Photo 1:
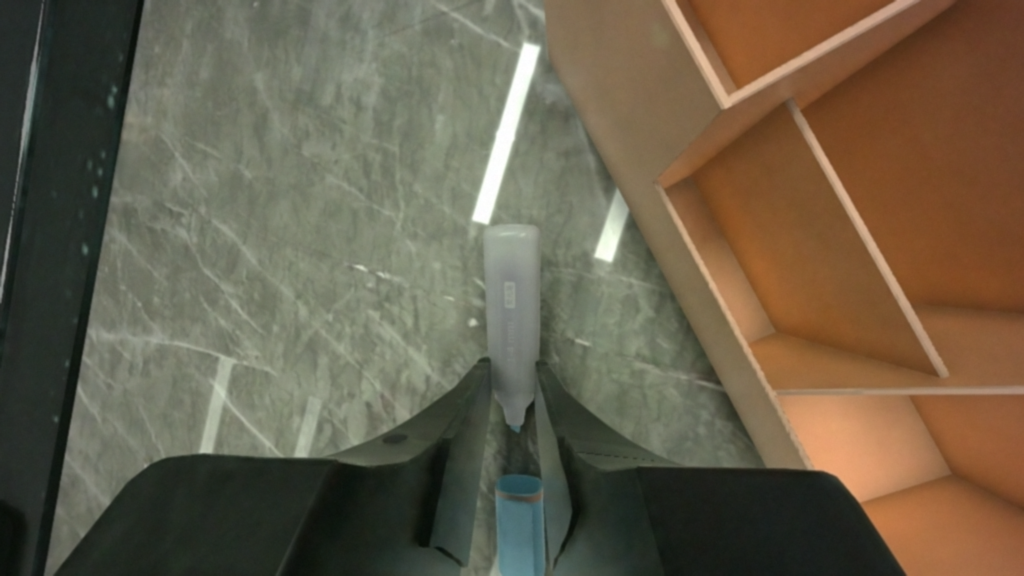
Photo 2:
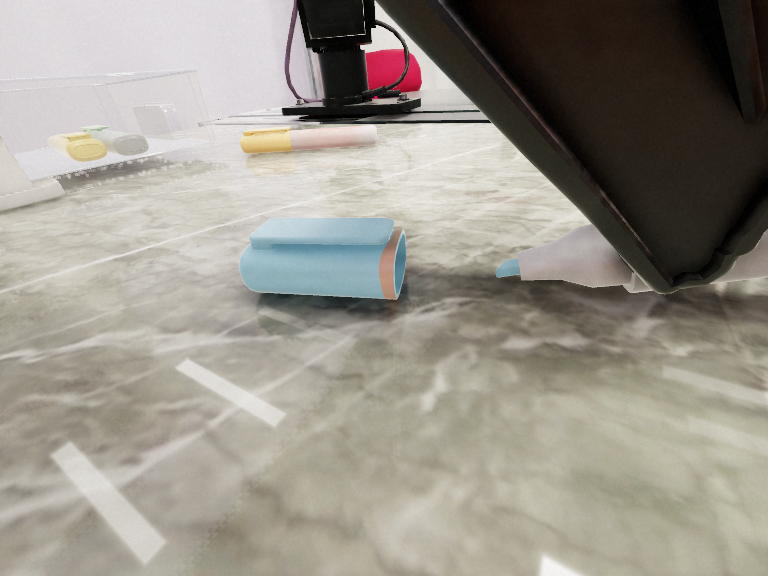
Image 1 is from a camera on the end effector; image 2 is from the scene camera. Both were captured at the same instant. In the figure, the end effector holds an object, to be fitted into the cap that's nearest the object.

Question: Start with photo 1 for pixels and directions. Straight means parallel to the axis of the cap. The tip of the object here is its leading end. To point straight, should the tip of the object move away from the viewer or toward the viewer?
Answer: toward
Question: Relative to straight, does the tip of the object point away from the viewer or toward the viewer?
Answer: away
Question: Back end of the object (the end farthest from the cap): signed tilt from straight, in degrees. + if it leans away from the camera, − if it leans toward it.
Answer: -15.8°
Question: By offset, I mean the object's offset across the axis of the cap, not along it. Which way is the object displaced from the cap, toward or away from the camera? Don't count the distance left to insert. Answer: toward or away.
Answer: away
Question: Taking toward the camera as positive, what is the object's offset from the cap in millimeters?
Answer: -2.3 mm
